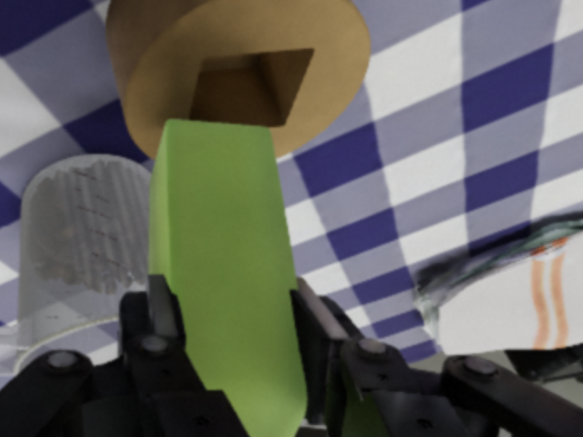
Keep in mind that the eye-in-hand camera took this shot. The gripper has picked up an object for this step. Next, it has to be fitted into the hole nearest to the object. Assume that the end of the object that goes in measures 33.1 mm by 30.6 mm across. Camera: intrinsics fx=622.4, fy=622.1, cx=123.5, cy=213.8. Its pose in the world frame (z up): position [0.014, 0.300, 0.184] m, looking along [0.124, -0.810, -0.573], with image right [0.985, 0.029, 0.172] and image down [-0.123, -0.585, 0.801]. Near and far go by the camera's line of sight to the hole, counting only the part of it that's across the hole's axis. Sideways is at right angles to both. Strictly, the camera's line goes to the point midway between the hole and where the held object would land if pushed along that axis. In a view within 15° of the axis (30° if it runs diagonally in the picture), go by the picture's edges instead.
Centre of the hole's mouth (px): [247, 94]
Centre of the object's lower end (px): [206, 150]
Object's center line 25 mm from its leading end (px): [212, 216]
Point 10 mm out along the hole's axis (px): [255, 115]
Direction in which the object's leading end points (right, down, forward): [0.00, -0.83, 0.56]
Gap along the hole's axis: 19.2 mm
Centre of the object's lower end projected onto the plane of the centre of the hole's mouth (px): [192, 108]
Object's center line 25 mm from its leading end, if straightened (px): [227, 213]

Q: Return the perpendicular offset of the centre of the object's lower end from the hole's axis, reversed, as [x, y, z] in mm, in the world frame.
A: [18.3, 3.9, 0.0]

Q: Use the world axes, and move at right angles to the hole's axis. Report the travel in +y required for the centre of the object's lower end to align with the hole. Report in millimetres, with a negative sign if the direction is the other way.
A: 3.9

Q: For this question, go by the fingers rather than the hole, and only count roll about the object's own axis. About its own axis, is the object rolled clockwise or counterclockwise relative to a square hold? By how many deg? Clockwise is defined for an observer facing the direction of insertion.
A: 5 degrees clockwise

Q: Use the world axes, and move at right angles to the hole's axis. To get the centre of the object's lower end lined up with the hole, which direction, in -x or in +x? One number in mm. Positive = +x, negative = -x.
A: 18.3

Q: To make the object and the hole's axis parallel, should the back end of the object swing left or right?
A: Right

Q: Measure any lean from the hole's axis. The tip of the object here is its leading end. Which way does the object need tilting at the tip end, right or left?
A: Left

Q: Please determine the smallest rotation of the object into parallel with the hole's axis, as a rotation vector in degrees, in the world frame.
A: [-2, 10, 0]

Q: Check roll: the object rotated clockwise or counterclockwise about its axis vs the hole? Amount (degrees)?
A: 5 degrees clockwise

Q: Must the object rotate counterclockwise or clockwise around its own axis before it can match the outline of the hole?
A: Counterclockwise

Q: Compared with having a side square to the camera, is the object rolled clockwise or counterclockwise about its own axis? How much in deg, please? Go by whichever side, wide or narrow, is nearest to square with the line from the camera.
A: 17 degrees clockwise
